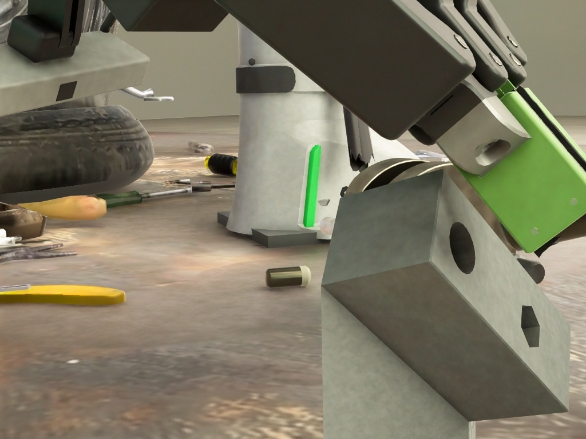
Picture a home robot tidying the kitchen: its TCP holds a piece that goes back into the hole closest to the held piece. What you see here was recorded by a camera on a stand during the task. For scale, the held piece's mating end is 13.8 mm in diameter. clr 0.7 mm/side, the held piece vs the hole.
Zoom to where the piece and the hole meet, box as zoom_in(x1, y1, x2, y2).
zoom_in(380, 150, 540, 310)
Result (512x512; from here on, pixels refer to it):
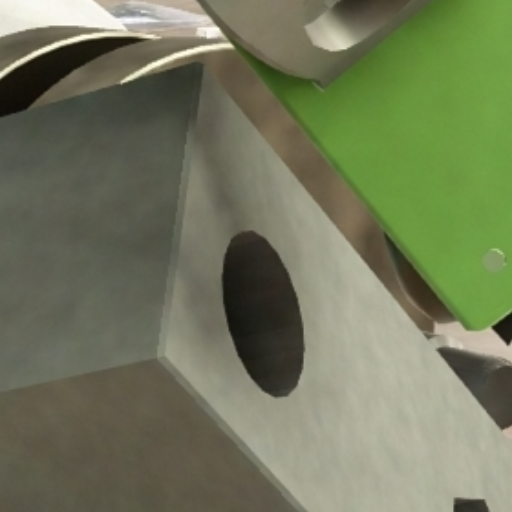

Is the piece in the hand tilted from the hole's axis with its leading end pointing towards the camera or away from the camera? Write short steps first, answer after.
If it were straight, the piece would be seen about 68° from end-on
It's seen about 76° from end-on
Its rear end leans 76 - 68 = 8° away from the camera, so its leading end points towards the camera
=> Towards

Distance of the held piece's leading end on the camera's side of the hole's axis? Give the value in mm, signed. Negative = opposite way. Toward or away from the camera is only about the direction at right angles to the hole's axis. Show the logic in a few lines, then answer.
Leading end at x=402, y=247, hole at x=264, y=313
Gap along the axis ≈ 18.1 mm
Pushed straight in, it lands at x=210, y=292
Its miss has a component of 46.9 px towards the camera
Scale that way ≈ 4.99 px/mm
Offset = 46.9 / 4.99 = 9.4 mm
=> 9.4
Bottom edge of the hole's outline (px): x=284, y=397
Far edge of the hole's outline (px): x=299, y=305
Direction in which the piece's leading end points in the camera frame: [-0.86, 0.23, 0.45]
